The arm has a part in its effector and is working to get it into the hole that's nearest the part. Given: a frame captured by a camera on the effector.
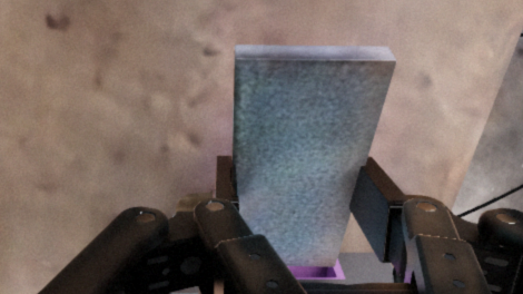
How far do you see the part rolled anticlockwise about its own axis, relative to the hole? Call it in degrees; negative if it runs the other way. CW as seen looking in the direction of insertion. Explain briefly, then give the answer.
Across its leading end, its midline runs from [229, 258] to [333, 259]
Matched to the hole, that would run from [229, 260] to [332, 257]
So it's rolled about 2° clockwise
=> -2
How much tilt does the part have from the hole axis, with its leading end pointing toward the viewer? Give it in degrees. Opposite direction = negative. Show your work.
If it were straight, the part would be seen about 46° from end-on
It's seen about 33° from end-on
Its tail end leans 46 - 33 = 13° toward the viewer, so its leading end points away from the viewer
=> -13
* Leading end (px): [281, 258]
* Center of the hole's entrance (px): [280, 268]
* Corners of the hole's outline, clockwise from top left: [225, 259], [330, 259], [337, 277], [226, 277]
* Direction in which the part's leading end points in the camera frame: [0.00, 0.76, 0.65]
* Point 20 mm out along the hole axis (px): [285, 235]
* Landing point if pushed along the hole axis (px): [279, 268]
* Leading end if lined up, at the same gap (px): [281, 258]
